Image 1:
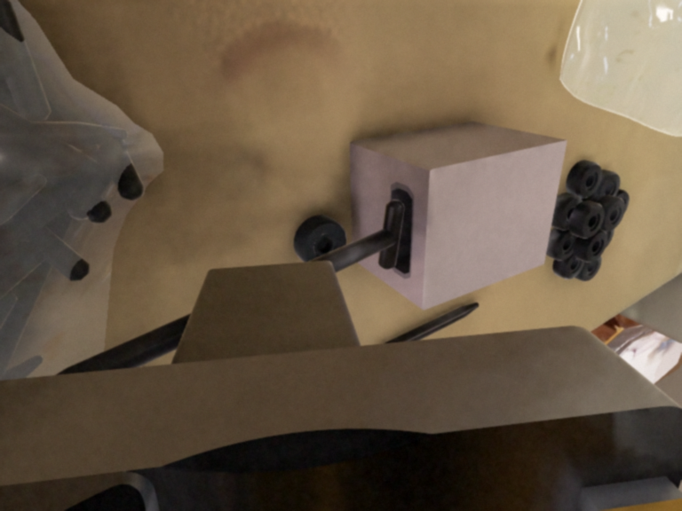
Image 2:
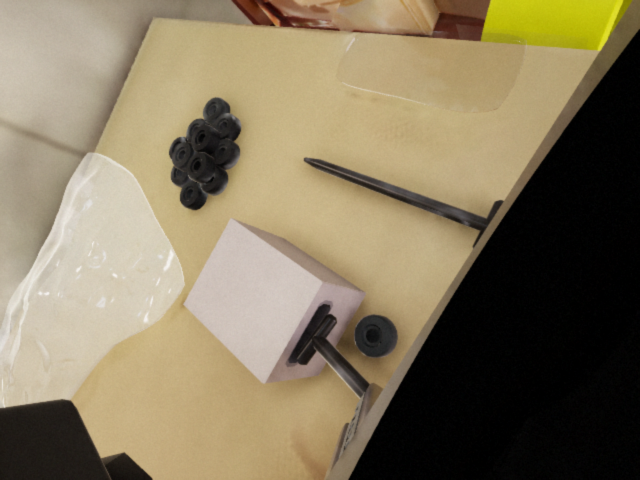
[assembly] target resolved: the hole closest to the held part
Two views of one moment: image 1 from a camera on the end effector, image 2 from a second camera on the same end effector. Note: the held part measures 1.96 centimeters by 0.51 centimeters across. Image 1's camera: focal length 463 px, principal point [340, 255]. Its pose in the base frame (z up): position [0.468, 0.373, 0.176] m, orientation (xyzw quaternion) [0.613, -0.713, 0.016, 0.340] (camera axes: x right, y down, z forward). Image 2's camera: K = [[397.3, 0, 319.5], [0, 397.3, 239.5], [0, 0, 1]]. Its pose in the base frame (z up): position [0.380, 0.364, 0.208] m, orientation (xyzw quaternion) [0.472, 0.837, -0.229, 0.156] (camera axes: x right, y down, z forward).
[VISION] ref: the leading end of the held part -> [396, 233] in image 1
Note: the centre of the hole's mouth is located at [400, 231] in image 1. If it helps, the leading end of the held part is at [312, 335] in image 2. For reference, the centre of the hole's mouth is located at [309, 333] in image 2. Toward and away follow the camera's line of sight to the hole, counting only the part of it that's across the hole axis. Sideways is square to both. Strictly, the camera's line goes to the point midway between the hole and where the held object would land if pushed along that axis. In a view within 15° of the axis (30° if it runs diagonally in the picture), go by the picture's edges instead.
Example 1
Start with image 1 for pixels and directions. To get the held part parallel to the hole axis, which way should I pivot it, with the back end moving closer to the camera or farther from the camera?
farther
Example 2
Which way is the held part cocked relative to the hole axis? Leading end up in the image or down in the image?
up
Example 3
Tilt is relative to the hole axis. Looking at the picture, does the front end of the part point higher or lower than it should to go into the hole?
higher
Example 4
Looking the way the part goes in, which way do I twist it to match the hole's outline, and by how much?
Counterclockwise, 6.6°
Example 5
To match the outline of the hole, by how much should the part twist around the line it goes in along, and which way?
Anticlockwise, 6.6°.
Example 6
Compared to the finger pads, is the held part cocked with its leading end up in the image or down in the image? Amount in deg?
up, 2.0°
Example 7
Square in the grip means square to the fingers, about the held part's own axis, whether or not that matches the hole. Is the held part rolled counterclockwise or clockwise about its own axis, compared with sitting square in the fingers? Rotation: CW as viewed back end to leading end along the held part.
clockwise
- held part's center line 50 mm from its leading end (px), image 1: [238, 305]
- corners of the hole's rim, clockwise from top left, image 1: [391, 184], [413, 194], [409, 277], [389, 264]
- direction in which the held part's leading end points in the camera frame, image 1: [0.70, -0.32, 0.65]
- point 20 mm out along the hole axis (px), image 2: [354, 370]
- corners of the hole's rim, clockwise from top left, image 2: [320, 303], [332, 305], [300, 362], [285, 363]
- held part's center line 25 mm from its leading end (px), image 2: [358, 383]
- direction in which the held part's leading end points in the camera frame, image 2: [-0.55, -0.40, 0.74]
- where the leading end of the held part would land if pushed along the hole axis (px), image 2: [310, 333]
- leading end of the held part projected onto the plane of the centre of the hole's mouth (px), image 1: [399, 232]
